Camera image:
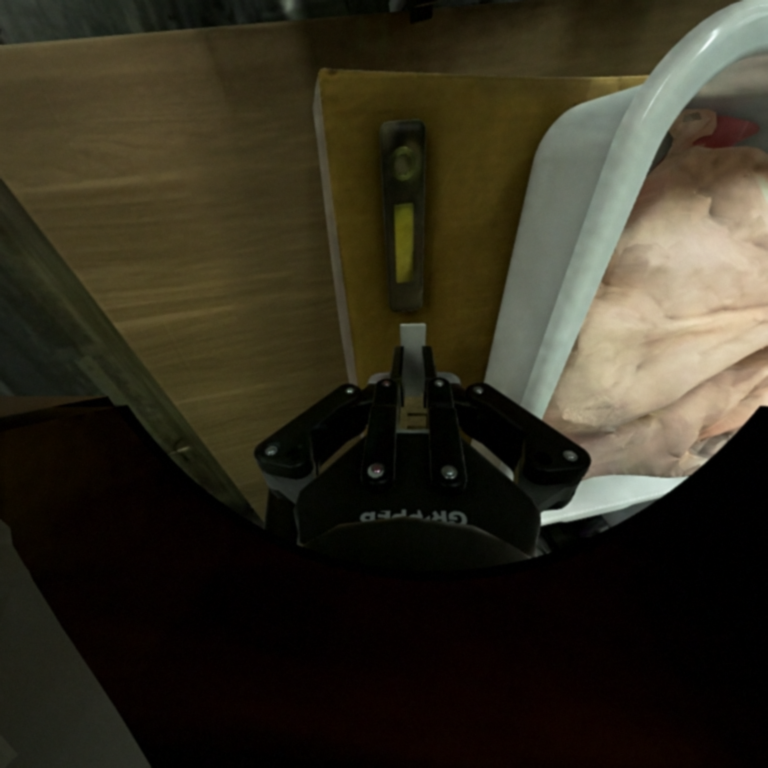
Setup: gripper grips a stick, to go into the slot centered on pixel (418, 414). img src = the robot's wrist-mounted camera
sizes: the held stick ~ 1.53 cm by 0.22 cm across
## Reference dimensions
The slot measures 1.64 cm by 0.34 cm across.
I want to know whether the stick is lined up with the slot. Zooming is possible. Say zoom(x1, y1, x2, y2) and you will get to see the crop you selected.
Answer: zoom(370, 310, 480, 420)
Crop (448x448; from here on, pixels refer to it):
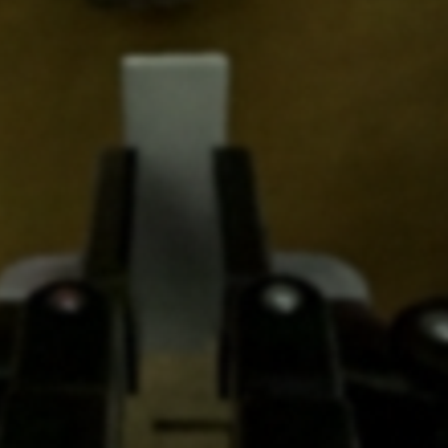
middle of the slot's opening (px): (195, 426)
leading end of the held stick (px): (176, 351)
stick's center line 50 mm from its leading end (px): (175, 93)
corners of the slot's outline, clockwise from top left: (152, 419), (239, 420), (240, 433), (151, 432)
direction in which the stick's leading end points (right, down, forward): [0.06, 0.80, 0.60]
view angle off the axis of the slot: 44 degrees
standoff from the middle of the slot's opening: 21.7 mm
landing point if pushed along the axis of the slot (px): (175, 437)
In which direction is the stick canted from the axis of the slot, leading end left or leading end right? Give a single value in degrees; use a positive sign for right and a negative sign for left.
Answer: 0
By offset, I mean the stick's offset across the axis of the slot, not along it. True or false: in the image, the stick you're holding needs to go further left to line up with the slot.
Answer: False
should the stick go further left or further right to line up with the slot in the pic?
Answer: further right
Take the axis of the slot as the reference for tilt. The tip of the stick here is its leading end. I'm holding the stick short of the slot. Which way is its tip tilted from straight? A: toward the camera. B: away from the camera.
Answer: A
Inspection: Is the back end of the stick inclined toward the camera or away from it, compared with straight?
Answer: The back end is inclined 3° away from the camera.
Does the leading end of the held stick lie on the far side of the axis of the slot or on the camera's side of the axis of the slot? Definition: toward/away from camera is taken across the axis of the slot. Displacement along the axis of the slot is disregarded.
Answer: camera's side
